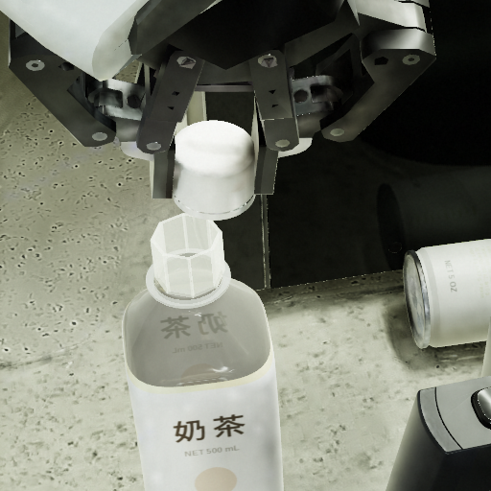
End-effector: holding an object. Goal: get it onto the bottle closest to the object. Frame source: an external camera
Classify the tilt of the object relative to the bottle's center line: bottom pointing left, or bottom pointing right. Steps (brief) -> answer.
Bottom at [213, 192]
20 mm back along its center line: [213, 151]
If it were straight, that would be at [210, 149]
The difference has a component of 2.6 px right
At about 2.76 px/mm, that's 2.6 / 2.76 = 0.9 mm
Its rear end leans asin(0.9 / 20) = 3° that way, so its bottom points left
So: Left
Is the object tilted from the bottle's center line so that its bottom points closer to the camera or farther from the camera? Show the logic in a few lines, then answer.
Bottom at [213, 192]
20 mm back along its center line: [213, 151]
If it were straight, that would be at [210, 149]
The difference has a component of 1.5 px closer to the camera
At about 1.71 px/mm, that's 1.5 / 1.71 = 0.9 mm
Its rear end leans asin(0.9 / 20) = 3° that way, so its bottom points farther from the camera
So: Farther
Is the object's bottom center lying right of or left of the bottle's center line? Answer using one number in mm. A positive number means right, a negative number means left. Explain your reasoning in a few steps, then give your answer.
Bottom at [213, 192], bottle at [186, 235]
Gap along the axis ≈ 8.7 mm
Pushed straight on, it lands at [214, 209]
Its miss has a component of 30.6 px right
Scale that way ≈ 2.69 px/mm
Offset = 30.6 / 2.69 = 11.4 mm
So: 11.4
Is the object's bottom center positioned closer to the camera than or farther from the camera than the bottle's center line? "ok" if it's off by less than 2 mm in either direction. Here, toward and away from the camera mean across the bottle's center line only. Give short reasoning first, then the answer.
Bottom at [213, 192], bottle at [186, 235]
Gap along the axis ≈ 8.7 mm
Pushed straight on, it lands at [214, 209]
Its miss has a component of 23.5 px farther from the camera
Scale that way ≈ 1.76 px/mm
Offset = 23.5 / 1.76 = 13.4 mm
So: Farther
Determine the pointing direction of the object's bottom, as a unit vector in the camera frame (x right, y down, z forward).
[-0.01, 0.72, 0.70]
